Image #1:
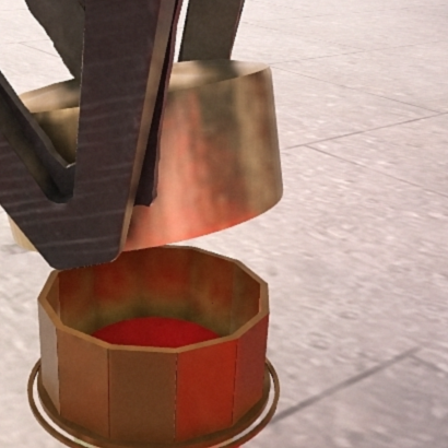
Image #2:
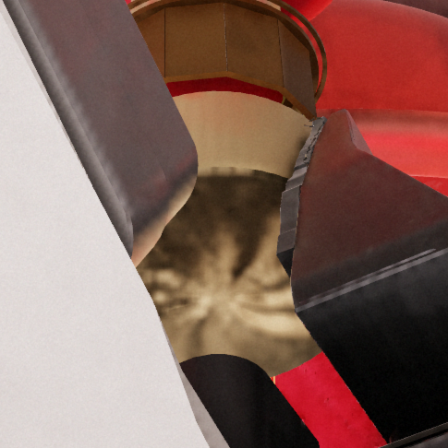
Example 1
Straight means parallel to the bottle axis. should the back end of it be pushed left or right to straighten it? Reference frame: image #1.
right
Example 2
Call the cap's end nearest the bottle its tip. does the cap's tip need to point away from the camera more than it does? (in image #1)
yes
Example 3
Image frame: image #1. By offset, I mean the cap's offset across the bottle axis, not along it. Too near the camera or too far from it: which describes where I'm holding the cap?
Too far from it.
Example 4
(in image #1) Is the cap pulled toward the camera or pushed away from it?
pushed
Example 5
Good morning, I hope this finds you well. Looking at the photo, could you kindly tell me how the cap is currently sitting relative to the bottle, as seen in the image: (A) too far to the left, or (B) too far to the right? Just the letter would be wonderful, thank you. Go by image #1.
A
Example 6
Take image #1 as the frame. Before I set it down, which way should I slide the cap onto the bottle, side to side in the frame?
Right
